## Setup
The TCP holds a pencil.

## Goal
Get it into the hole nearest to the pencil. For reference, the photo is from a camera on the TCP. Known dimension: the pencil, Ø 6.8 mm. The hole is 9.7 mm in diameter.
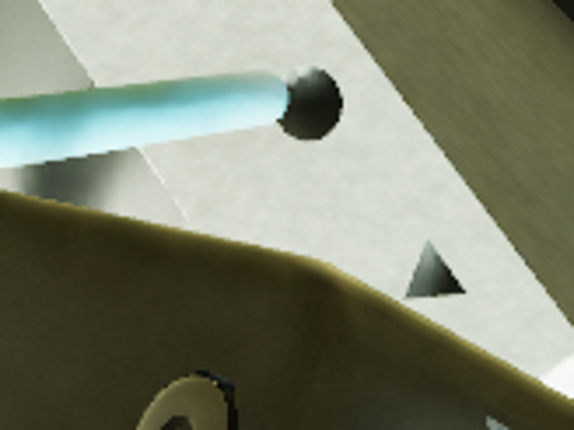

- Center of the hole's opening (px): x=307, y=103
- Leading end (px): x=264, y=96
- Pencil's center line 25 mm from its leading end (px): x=175, y=109
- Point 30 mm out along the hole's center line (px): x=192, y=102
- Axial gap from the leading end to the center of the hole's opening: 1.58 cm
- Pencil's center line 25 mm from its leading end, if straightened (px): x=162, y=94
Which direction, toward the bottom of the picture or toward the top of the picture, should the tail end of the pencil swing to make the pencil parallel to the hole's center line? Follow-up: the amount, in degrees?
4° up
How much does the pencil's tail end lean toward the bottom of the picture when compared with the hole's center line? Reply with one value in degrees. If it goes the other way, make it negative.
+4
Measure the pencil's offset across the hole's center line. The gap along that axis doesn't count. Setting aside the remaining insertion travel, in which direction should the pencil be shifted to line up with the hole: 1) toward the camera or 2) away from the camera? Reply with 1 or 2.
2
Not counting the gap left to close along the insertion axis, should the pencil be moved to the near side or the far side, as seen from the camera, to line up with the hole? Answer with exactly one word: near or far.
far
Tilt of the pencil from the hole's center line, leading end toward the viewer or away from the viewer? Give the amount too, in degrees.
4° away
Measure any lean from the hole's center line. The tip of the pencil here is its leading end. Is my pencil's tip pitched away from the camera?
Yes.
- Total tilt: 5°
